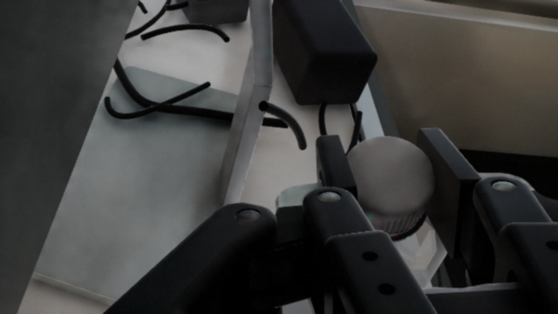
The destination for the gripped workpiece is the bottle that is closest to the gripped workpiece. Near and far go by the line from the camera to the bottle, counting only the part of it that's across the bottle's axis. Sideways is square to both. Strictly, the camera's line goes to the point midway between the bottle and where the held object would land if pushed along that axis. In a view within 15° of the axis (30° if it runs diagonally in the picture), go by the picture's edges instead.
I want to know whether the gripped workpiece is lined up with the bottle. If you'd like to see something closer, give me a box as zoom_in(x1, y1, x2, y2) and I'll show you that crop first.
zoom_in(250, 94, 470, 314)
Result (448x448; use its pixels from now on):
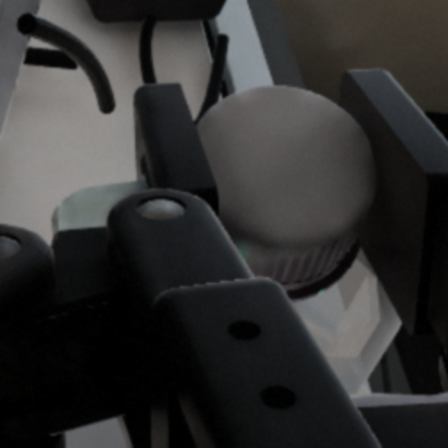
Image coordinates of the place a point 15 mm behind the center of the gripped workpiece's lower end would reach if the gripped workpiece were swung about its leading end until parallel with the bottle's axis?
(300, 144)
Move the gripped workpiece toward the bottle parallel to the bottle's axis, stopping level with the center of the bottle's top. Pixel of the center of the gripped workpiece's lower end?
(252, 247)
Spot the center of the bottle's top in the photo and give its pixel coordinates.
(311, 282)
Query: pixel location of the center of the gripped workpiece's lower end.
(266, 218)
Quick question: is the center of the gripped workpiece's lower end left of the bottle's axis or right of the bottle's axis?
left
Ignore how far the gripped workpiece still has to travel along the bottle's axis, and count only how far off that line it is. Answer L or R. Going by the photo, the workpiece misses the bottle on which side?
L
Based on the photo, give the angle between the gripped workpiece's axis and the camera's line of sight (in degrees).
29.5 deg
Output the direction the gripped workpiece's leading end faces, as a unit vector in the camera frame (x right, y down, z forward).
[0.01, 0.54, 0.84]
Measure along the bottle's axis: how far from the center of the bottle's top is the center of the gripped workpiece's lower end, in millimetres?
6.6 mm
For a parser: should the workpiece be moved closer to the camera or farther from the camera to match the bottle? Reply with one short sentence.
It should be moved closer to the camera.
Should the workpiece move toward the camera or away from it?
toward
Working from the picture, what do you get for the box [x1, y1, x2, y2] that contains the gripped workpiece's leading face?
[171, 137, 361, 305]
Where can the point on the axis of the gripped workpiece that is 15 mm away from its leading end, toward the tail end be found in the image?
(281, 165)
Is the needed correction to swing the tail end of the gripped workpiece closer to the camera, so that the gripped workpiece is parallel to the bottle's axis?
no
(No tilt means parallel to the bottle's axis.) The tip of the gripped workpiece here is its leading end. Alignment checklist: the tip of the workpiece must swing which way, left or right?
left
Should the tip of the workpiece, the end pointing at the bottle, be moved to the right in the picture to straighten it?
No
